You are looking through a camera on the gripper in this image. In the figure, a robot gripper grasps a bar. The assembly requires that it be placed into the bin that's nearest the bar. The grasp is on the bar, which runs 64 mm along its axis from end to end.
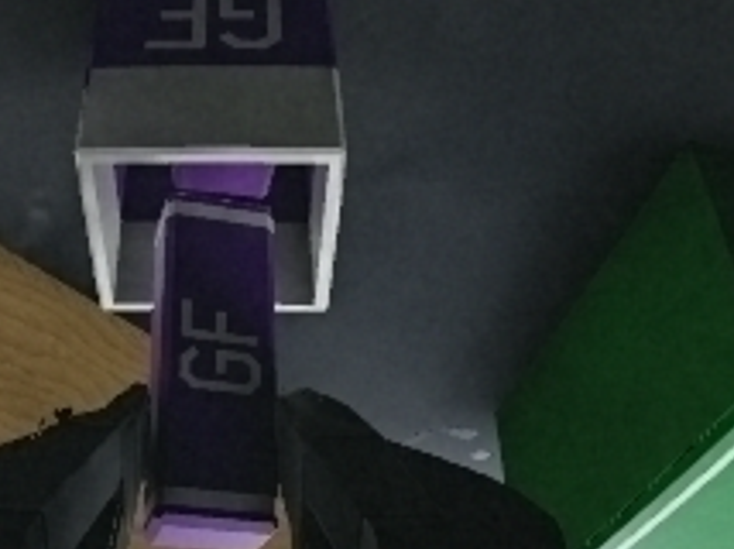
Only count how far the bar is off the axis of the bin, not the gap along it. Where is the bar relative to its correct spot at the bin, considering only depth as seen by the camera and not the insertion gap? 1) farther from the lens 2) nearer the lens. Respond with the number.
2

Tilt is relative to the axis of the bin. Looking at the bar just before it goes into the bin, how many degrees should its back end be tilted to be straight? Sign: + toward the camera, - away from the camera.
+5°

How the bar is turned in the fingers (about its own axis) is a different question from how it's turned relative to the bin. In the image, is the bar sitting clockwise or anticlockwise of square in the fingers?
clockwise

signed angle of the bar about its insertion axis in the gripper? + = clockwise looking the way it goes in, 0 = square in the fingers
+14°

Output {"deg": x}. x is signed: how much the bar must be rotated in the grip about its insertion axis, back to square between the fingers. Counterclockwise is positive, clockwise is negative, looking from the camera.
{"deg": 14}
